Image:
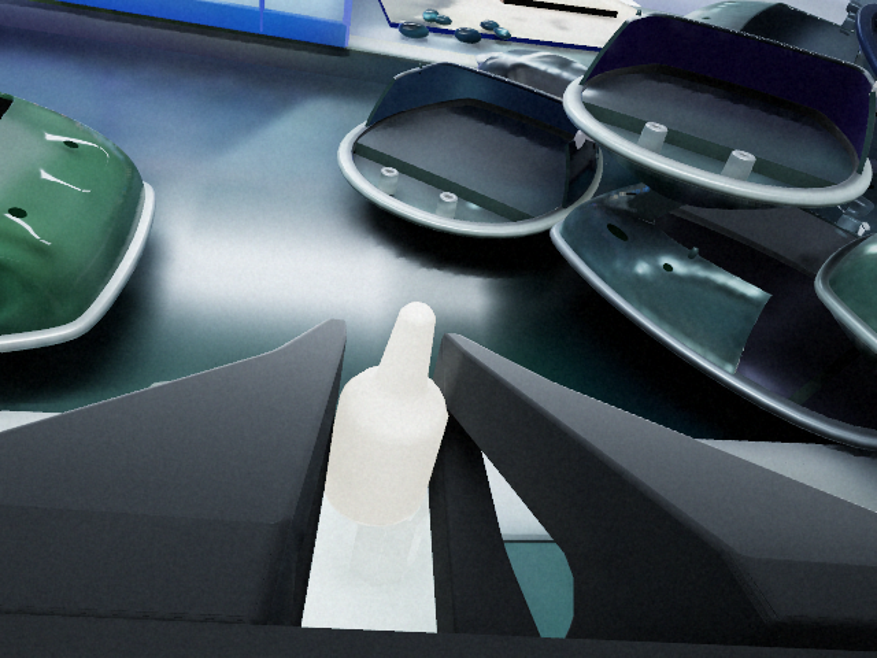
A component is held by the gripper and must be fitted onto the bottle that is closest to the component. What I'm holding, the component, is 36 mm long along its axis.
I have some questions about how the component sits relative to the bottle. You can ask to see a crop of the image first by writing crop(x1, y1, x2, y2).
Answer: crop(220, 250, 590, 620)
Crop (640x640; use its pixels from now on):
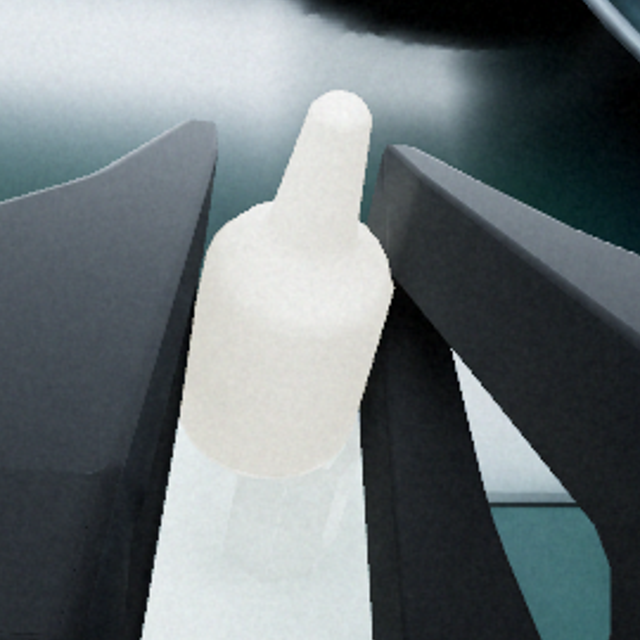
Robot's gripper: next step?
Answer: Shift the component 3.4 mm right. Then push it straight on.
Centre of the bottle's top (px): (297, 430)
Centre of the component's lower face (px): (267, 402)
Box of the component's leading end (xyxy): [176, 334, 355, 480]
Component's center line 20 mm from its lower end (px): (298, 252)
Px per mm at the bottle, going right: 10.3
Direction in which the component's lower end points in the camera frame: [-0.19, 0.78, 0.59]
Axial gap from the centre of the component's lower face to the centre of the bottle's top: 3.2 mm
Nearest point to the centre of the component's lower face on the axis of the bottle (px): (301, 409)
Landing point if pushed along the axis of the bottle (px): (262, 423)
